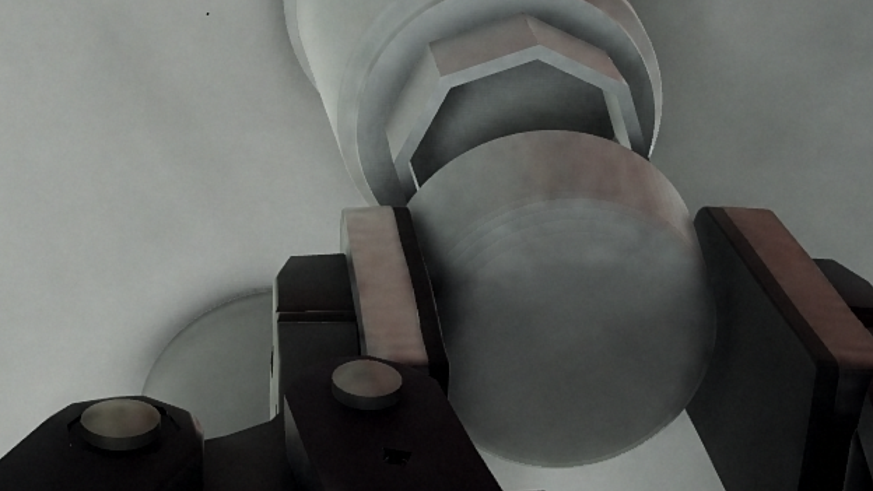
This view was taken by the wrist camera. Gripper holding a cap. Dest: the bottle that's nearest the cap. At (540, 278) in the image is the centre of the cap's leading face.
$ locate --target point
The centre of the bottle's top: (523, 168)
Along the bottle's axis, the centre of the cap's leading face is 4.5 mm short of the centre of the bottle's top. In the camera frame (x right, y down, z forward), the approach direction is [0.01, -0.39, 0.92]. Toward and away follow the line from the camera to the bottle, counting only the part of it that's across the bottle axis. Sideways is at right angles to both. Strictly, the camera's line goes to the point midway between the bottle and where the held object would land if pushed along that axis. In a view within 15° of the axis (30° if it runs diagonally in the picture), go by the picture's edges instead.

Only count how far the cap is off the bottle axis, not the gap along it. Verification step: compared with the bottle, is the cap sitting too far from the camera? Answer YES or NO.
YES
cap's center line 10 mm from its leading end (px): (557, 322)
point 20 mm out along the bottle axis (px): (559, 251)
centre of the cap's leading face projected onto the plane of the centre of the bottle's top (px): (532, 259)
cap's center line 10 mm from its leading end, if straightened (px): (558, 323)
